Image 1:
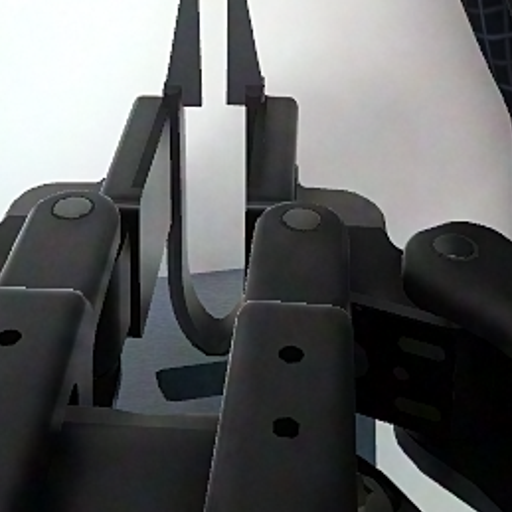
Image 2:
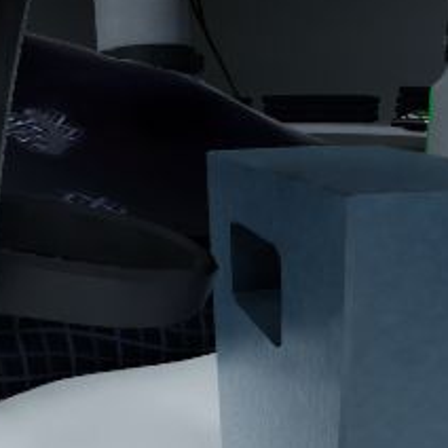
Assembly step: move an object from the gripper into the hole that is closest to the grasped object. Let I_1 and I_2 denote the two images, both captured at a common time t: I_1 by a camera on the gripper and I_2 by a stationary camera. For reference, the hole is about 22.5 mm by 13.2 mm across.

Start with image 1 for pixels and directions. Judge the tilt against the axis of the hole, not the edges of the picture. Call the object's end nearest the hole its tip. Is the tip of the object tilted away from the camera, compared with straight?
Yes
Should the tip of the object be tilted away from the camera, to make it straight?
No
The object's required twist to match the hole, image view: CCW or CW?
CCW
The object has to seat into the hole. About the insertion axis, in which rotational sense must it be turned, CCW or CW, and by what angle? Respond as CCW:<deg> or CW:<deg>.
CCW:20
